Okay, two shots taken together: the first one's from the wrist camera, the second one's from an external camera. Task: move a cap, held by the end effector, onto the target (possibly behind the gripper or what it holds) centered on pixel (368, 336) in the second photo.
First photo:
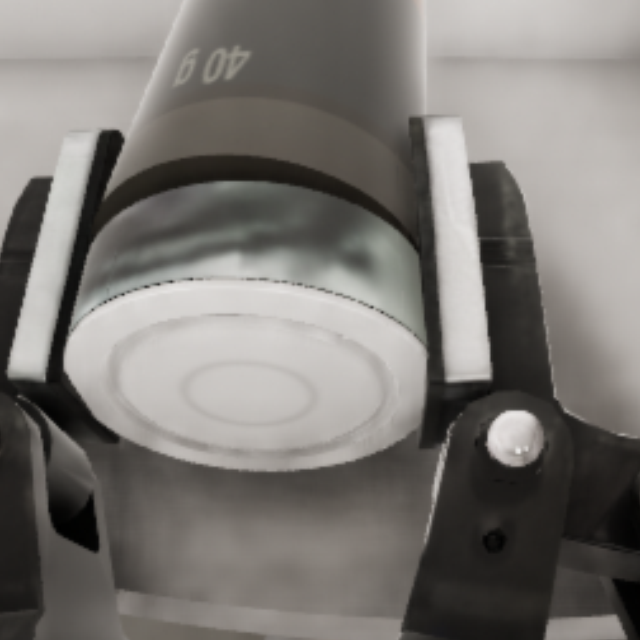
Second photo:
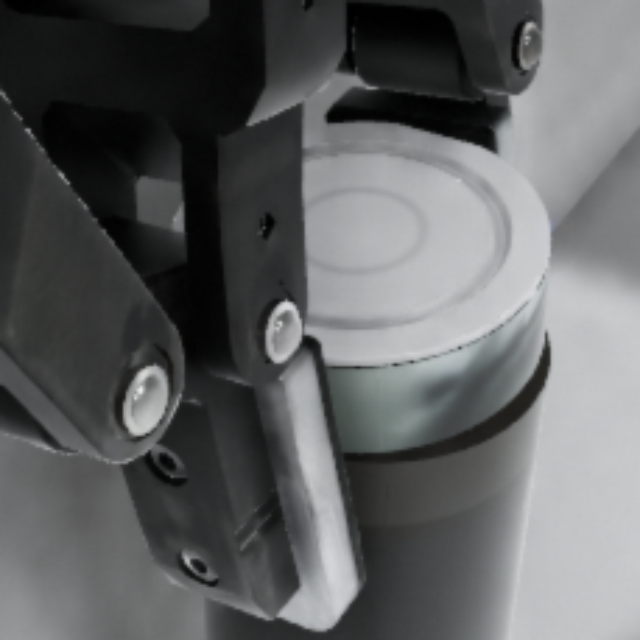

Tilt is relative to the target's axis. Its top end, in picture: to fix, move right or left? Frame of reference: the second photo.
right

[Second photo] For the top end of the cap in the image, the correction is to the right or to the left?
right

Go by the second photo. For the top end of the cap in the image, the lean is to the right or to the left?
left

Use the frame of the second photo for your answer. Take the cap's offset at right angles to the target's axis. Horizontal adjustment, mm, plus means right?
1.0 mm

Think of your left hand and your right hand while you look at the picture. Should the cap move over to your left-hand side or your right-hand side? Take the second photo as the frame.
It should move over to the right-hand side.

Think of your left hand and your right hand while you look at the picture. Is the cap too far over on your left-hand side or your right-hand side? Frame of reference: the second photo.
It's too far over on the left-hand side.

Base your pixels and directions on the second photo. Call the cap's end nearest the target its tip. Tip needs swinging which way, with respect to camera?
Toward the camera.

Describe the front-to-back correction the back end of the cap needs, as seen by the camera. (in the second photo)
Leaning away from the camera
